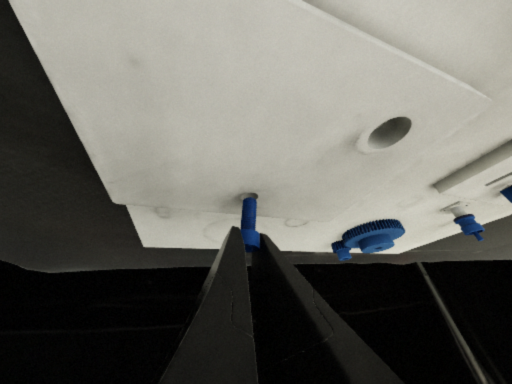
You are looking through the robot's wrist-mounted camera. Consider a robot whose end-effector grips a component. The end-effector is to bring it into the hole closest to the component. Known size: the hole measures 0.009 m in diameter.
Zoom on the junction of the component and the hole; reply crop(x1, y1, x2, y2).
crop(210, 160, 310, 260)
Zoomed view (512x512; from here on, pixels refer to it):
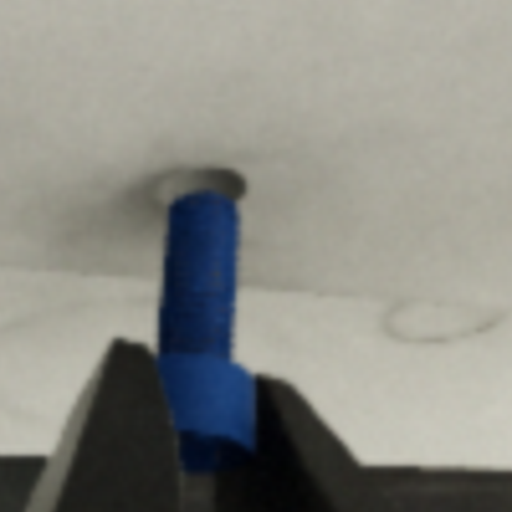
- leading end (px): (204, 211)
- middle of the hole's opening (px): (208, 190)
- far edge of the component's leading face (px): (205, 230)
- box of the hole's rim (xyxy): [171, 168, 246, 210]
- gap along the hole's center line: 4.1 mm
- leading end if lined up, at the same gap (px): (210, 219)
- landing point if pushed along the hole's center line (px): (202, 181)
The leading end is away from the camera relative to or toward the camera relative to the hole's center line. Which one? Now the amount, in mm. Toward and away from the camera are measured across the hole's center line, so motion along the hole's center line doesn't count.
toward, 1.8 mm
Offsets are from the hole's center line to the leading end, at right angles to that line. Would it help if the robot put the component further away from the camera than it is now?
Yes
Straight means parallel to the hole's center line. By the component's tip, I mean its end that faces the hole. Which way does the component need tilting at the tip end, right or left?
Left
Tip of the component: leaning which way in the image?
Right
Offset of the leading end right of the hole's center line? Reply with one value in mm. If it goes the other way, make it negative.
-0.7
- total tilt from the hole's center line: 7 degrees
